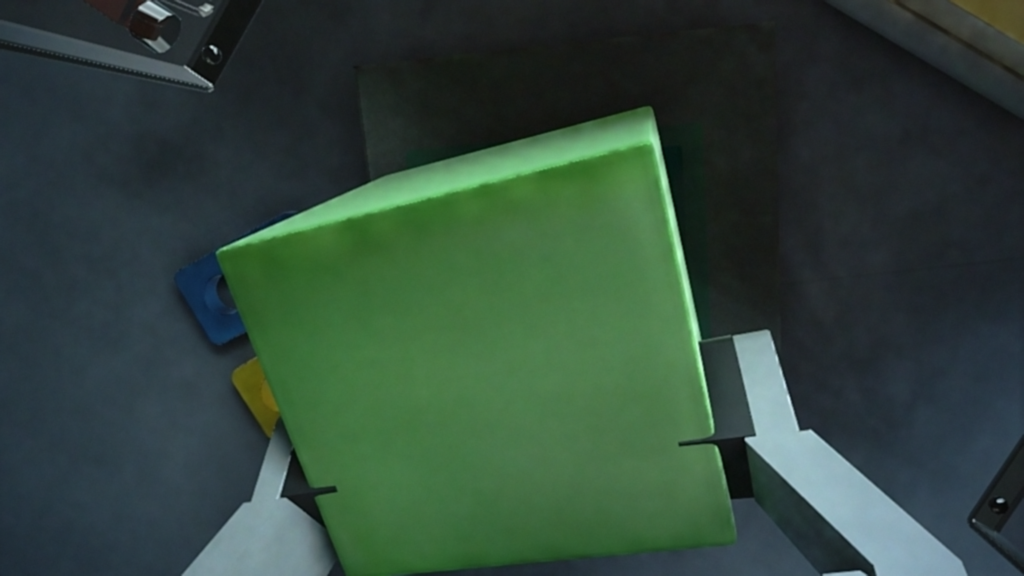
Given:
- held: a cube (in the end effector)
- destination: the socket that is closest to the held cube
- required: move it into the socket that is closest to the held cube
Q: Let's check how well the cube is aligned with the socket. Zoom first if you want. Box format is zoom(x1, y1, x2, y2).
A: zoom(380, 20, 910, 550)
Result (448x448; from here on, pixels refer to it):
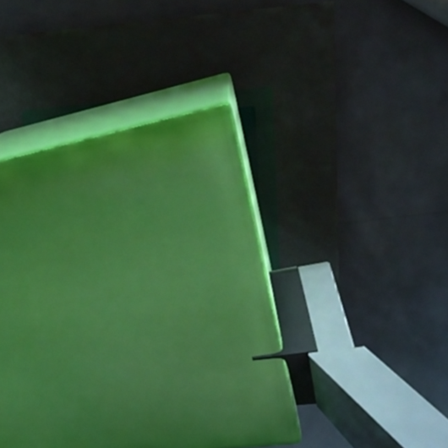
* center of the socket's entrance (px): [153, 213]
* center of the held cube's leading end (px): [137, 207]
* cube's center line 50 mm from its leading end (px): [94, 289]
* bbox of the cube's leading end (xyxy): [1, 71, 274, 318]
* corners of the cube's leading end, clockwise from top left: [1, 132], [229, 71], [274, 283], [62, 318]
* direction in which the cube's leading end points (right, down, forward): [0.19, -0.32, 0.93]
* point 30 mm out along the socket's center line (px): [154, 233]
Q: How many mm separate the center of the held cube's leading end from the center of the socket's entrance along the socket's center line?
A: Hard to tell from nearly end-on: about 2 to 20 mm. A side view would help.
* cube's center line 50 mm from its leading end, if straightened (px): [130, 251]
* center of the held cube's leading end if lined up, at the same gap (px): [153, 223]
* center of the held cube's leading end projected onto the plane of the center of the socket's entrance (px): [138, 199]
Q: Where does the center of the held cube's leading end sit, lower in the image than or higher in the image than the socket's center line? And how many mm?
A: higher, 4.0 mm
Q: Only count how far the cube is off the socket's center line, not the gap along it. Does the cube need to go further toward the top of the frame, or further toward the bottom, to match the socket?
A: Further toward the bottom
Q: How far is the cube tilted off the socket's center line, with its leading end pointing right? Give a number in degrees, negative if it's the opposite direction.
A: +7
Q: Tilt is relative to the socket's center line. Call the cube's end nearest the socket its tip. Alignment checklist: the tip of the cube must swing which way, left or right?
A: left
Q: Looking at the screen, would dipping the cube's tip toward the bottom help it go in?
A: Yes
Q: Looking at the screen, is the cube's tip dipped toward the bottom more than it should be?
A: No
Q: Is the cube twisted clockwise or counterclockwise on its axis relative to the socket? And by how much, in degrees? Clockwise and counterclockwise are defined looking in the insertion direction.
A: counterclockwise, 9 degrees
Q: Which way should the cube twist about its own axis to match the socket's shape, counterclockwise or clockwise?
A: clockwise
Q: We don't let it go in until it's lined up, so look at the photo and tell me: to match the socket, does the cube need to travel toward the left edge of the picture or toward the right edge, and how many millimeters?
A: Toward the right edge, 4.2 mm
